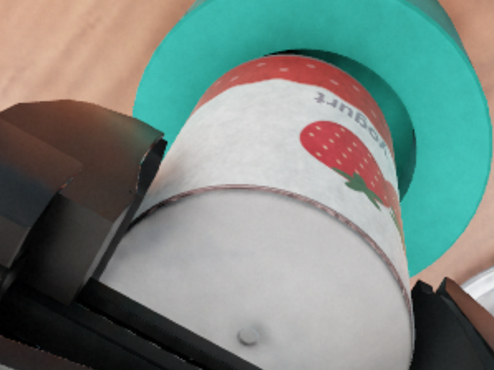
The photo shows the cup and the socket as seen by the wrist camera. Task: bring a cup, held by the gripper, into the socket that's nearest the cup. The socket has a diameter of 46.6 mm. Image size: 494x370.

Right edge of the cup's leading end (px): (389, 168)
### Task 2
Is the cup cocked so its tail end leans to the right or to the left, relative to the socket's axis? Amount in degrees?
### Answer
Left, 0.3 degrees
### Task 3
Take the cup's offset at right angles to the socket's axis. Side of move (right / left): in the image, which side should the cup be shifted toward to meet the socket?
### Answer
Right
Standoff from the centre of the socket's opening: 0.5 mm
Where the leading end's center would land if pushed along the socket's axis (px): (288, 149)
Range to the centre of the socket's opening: 15.5 cm
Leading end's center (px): (288, 149)
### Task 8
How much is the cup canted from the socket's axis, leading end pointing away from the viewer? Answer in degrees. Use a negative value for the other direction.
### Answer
+0.9
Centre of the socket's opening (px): (305, 152)
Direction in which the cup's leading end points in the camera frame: [0.14, -0.33, 0.93]
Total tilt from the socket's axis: 1.0 degrees
